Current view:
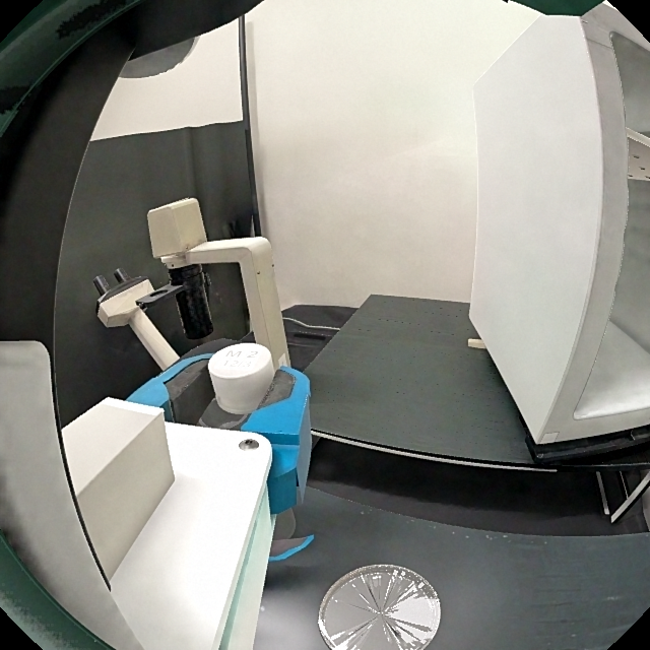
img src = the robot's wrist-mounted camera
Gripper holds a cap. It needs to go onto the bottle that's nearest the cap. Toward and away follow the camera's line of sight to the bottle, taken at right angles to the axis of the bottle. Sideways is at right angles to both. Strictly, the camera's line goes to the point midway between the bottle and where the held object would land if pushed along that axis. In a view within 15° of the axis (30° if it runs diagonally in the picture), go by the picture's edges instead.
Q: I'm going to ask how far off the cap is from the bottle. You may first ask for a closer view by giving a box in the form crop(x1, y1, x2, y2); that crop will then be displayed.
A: crop(120, 290, 310, 480)
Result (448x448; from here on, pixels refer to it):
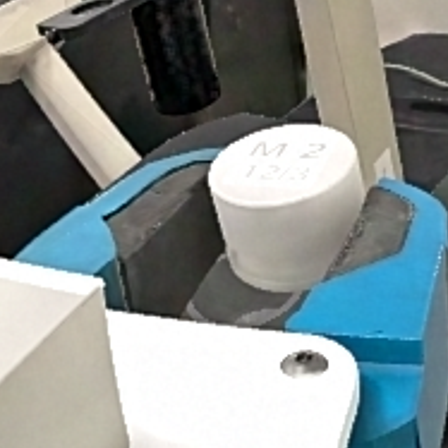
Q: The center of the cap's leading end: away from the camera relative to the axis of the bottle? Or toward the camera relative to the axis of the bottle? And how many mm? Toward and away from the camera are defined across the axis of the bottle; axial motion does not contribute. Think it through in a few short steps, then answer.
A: Bottom at (300, 242), bottle at (244, 285)
Gap along the axis ≈ 4.6 mm
Pushed straight on, it lands at (304, 255)
Its miss has a component of 12.8 px away from the camera
Scale that way ≈ 2.19 px/mm
Offset = 12.8 / 2.19 = 5.8 mm
Answer: Away, 5.8 mm
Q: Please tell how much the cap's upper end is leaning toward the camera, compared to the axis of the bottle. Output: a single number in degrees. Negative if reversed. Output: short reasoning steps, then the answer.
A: If it were straight, the cap would be seen about 54° from end-on
It's seen about 54° from end-on
Its upper end leans 54 - 54 = 0°
Answer: 0
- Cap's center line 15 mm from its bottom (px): (290, 198)
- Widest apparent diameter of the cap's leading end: 147 px
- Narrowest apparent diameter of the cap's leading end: 88 px
